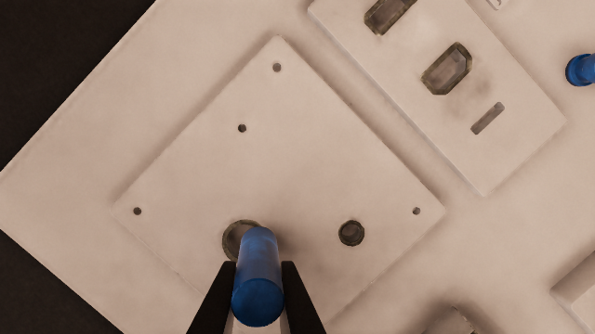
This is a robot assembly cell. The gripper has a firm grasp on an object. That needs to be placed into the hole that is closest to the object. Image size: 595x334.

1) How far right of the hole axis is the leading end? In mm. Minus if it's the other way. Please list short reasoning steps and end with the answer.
Leading end at [258, 243], hole at [244, 242]
Gap along the axis ≈ 5.4 mm
Pushed straight in, it lands at [260, 238]
Its miss has a component of 13.5 px right
Scale that way ≈ 2.17 px/mm
Offset = 13.5 / 2.17 = 6.2 mm
Answer: 6.2

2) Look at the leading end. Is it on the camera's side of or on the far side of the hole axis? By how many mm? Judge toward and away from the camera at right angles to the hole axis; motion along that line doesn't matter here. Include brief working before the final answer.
Leading end at [258, 243], hole at [244, 242]
Gap along the axis ≈ 5.4 mm
Pushed straight in, it lands at [260, 238]
Its miss has a component of 8.0 px towards the camera
Scale that way ≈ 2.08 px/mm
Offset = 8.0 / 2.08 = 3.8 mm
Answer: 3.8 mm to the camera's side

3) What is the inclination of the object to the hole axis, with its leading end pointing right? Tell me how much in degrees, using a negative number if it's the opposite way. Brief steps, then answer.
Leading end at [258, 243]
30 mm back along its center line: [258, 274]
If it were straight, that would be at [250, 274]
The difference has a component of 7.8 px right
At about 2.82 px/mm, that's 7.8 / 2.82 = 2.8 mm
Its rear end leans asin(2.8 / 30) = 5° that way, so its leading end points left
Answer: -5
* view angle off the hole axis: 22°
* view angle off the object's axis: 21°
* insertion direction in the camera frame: [-0.02, -0.14, 0.99]
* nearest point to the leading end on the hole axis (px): [242, 246]
